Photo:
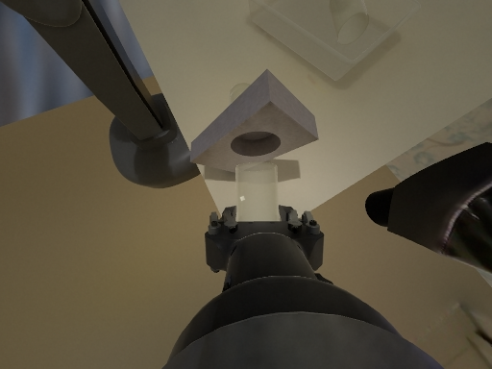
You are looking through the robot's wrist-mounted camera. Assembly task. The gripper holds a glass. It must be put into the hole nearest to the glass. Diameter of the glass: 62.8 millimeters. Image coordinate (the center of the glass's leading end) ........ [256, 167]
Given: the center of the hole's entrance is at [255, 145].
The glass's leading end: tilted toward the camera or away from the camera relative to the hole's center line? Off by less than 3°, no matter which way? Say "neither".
Toward

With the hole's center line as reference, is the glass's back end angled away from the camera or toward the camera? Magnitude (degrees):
Away, 7°

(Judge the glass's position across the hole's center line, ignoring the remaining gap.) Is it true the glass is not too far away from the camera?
No

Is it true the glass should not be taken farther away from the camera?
Yes

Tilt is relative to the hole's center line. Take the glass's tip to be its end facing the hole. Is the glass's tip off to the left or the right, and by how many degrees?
The right, 2°

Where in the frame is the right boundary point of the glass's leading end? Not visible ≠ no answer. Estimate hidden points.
[276, 166]

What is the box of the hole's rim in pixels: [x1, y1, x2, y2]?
[230, 131, 280, 156]

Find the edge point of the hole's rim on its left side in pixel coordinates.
[230, 147]

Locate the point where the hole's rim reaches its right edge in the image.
[280, 143]

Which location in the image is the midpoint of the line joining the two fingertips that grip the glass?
[256, 206]

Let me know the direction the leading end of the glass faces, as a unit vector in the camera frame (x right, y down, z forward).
[-0.02, -0.99, 0.11]

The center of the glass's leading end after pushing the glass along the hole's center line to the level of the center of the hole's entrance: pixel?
[255, 156]
